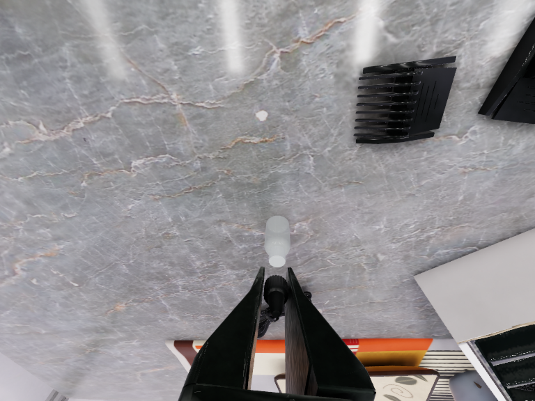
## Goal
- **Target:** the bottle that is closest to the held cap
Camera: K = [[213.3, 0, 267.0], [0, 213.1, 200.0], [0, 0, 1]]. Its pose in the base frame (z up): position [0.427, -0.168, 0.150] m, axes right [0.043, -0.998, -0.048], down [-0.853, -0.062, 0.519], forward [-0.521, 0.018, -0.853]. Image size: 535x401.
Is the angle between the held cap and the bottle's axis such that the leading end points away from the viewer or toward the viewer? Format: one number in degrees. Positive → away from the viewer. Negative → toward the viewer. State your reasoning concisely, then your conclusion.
If it were straight, the held cap would be seen about 53° from end-on
It's seen about 34° from end-on
Its tail end leans 53 - 34 = 19° toward the viewer, so its leading end points away from the viewer
Answer: 19
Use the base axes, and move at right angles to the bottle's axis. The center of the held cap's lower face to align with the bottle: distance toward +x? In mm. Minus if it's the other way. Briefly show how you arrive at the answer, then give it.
Move to the right ≈ 0.5 mm, along [0.06, -1.00, 0.00]
Move away from the viewer ≈ -4.1 mm, along [-1.00, -0.06, 0.00]
x: 0.5 × 0.06 + -4.1 × -1.0 = 4.1 mm
Answer: 4.1
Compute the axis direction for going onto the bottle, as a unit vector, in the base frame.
[0.00, 0.00, -1.00]
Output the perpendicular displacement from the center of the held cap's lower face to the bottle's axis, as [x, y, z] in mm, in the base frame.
[4.1, -0.3, 0.0]
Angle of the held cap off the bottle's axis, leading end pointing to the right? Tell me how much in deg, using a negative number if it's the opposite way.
-1
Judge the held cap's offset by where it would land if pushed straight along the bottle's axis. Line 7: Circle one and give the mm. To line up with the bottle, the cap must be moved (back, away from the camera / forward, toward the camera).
Forward, toward the camera, 4.1 mm
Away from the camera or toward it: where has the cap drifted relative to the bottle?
Away from it
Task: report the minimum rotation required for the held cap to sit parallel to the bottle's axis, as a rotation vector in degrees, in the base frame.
[0, -19, 0]
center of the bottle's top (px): [277, 261]
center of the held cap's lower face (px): [276, 285]
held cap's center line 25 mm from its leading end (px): [276, 313]
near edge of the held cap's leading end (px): [276, 274]
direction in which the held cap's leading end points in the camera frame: [0.03, -0.22, 0.98]
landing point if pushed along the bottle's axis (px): [276, 265]
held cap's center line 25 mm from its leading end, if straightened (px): [275, 324]
